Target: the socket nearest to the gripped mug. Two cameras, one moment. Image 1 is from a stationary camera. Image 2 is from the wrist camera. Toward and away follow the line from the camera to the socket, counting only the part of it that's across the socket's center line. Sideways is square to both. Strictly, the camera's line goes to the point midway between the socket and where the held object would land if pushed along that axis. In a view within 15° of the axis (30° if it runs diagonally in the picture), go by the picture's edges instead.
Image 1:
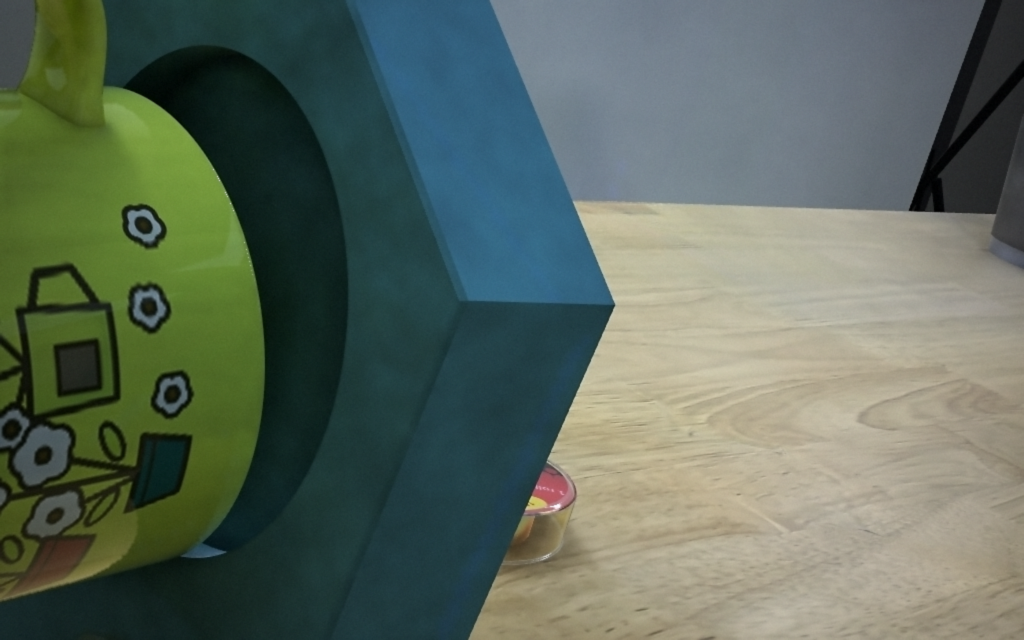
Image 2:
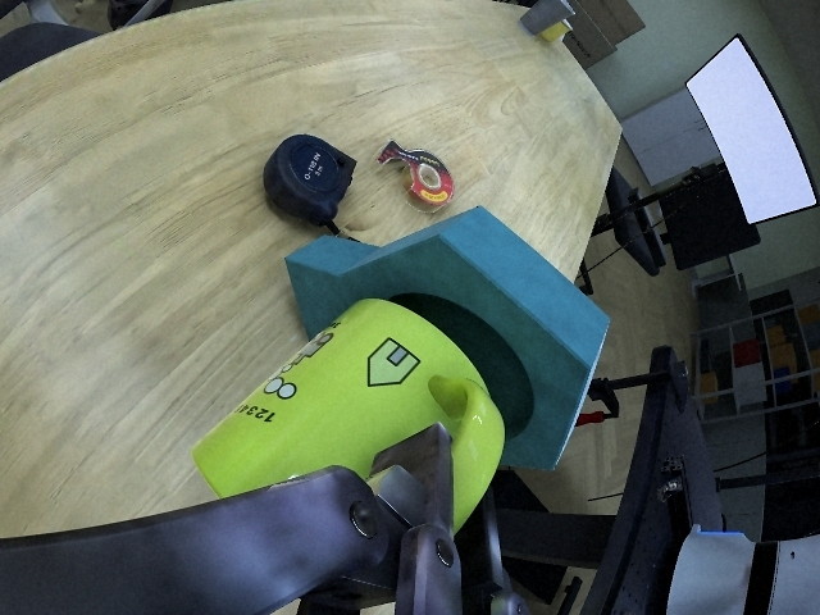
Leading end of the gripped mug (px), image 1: [121, 325]
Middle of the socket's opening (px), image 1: [186, 301]
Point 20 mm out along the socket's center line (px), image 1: [86, 298]
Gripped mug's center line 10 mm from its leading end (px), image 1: [72, 332]
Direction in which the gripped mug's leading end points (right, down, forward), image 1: [0.70, -0.12, 0.70]
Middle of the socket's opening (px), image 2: [444, 376]
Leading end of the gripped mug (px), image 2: [415, 370]
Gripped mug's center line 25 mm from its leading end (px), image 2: [380, 408]
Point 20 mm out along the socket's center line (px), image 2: [419, 405]
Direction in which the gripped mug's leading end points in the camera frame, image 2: [0.62, -0.59, 0.52]
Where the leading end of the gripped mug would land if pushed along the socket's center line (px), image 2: [422, 363]
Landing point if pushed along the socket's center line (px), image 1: [148, 325]
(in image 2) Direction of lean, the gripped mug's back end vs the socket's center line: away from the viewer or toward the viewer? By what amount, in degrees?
7.6° away
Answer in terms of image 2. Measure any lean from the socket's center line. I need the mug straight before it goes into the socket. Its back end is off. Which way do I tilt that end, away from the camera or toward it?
Toward the camera.
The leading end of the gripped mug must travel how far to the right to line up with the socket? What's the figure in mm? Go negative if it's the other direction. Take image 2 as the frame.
12
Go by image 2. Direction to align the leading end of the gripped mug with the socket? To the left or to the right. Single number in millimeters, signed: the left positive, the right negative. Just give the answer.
-12
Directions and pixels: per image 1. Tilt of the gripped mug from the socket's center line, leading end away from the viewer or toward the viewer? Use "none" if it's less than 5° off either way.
none
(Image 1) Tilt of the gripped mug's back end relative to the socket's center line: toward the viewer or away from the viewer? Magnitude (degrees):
0.8° toward
